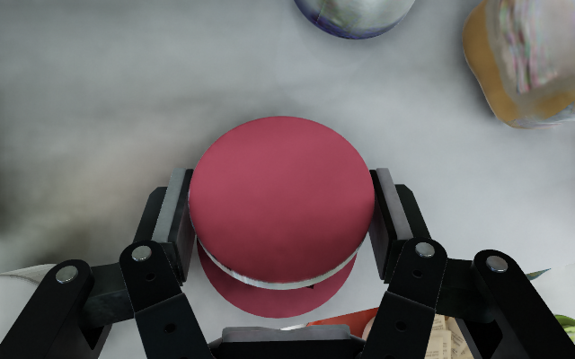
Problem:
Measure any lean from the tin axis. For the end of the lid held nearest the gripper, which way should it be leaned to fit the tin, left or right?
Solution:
right

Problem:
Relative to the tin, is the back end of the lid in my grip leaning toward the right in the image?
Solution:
No

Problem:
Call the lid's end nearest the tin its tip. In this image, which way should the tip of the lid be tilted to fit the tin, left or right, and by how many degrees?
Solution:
Left, 6 degrees

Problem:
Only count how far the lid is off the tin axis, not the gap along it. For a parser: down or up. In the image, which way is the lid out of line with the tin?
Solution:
up

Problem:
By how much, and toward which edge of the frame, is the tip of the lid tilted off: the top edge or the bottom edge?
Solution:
21° toward the bottom edge

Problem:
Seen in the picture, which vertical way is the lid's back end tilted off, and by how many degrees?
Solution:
Up, 21°

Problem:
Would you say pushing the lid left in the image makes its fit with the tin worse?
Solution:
Yes
